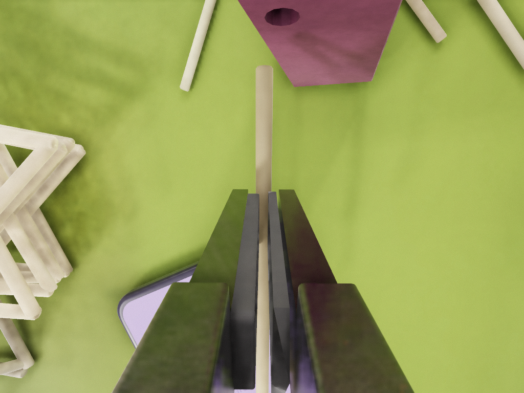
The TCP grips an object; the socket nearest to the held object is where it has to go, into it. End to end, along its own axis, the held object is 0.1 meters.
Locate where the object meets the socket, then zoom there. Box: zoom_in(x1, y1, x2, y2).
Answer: zoom_in(170, 0, 410, 240)
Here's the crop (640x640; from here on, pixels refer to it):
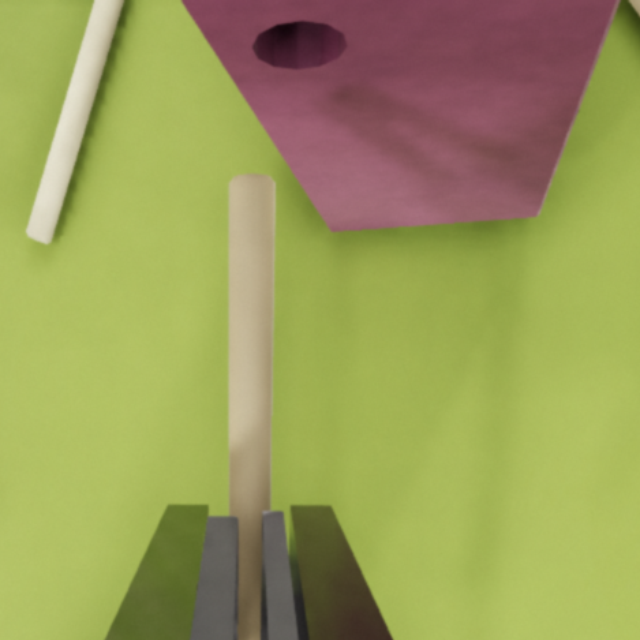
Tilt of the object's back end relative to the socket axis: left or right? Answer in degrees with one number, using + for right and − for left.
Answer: -1
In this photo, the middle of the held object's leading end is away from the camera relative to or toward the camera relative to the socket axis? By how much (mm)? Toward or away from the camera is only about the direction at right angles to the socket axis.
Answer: 2 mm away
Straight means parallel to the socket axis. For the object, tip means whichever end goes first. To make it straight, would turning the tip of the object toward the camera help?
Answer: No
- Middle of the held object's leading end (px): (252, 177)
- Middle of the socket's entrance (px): (299, 46)
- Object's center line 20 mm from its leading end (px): (250, 402)
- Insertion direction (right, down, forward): [0.00, -0.99, -0.13]
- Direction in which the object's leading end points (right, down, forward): [0.01, -0.97, -0.25]
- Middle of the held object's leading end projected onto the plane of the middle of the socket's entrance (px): (252, 58)
